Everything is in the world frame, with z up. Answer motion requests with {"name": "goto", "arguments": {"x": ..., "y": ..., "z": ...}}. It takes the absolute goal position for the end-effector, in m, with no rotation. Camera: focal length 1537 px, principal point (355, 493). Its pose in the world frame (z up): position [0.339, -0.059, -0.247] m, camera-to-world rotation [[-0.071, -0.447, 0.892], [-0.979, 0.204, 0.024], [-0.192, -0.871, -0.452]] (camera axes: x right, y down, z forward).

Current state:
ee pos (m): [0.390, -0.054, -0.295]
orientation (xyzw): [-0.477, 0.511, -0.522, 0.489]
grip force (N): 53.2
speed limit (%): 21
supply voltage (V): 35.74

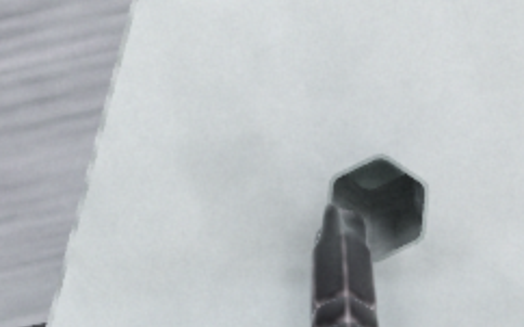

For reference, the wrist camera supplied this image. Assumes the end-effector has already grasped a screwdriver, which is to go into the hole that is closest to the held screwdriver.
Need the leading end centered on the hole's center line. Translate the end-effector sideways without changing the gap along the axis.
{"name": "goto", "arguments": {"x": 0.390, "y": -0.057, "z": -0.302}}
